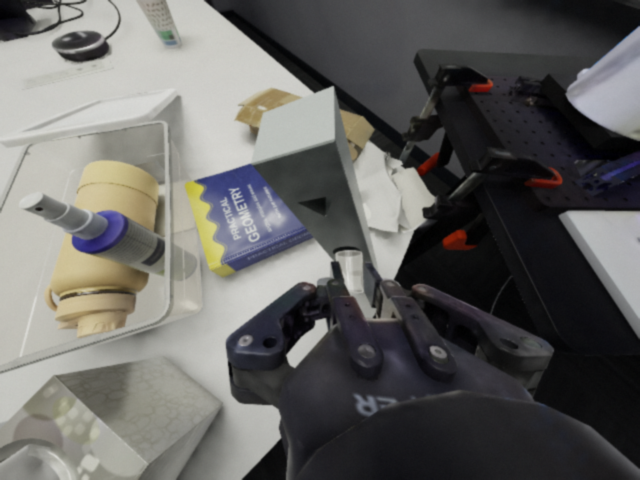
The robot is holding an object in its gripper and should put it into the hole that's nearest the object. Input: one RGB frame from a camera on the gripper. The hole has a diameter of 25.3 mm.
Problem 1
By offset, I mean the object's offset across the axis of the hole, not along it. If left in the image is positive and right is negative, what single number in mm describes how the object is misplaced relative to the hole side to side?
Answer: -2.1 mm

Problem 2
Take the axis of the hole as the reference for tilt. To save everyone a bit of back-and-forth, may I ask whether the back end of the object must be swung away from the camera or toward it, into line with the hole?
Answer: Toward

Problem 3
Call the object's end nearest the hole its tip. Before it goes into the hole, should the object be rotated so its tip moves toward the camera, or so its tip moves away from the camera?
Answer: It should be rotated so its tip moves away from the camera.
